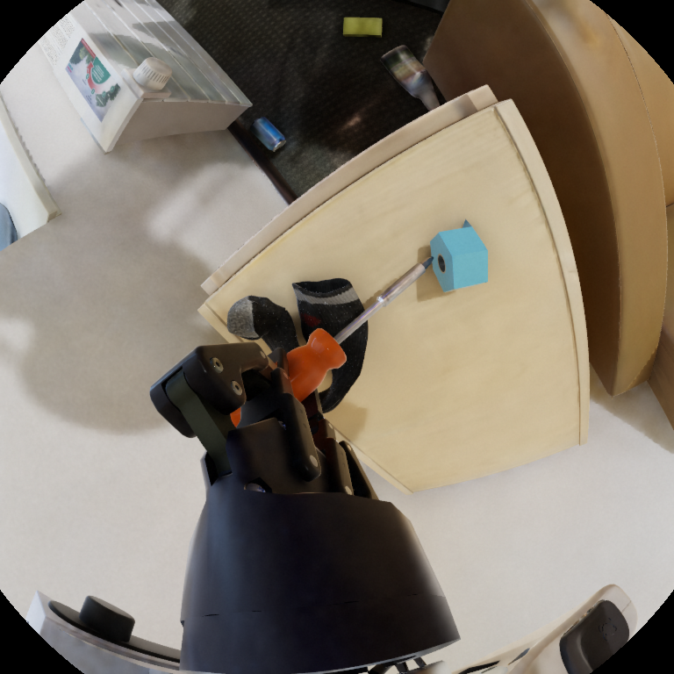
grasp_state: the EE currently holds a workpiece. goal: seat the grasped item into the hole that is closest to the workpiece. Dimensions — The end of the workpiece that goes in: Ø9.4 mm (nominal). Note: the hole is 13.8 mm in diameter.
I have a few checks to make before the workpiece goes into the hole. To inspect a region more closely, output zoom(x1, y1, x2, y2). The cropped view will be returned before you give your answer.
zoom(370, 210, 470, 310)
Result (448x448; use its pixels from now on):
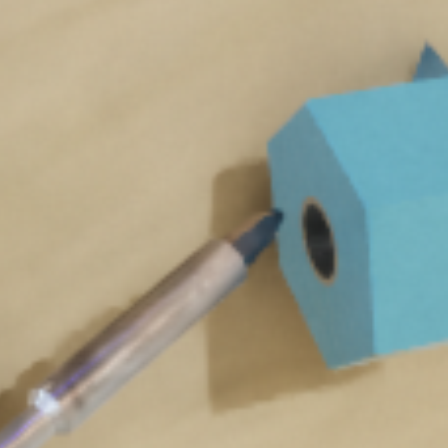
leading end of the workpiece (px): [280, 213]
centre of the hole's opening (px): [318, 241]
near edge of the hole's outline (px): [332, 238]
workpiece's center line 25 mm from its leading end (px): [191, 290]
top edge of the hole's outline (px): [310, 203]
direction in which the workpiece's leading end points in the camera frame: [0.74, -0.64, 0.20]
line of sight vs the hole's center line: 70 deg
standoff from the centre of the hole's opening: 5.8 mm
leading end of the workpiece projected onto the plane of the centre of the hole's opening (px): [309, 207]
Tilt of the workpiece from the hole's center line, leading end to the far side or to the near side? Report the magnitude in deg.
far side, 21 deg
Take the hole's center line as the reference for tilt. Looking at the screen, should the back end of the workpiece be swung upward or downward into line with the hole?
upward
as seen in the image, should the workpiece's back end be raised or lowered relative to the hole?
it should be raised.
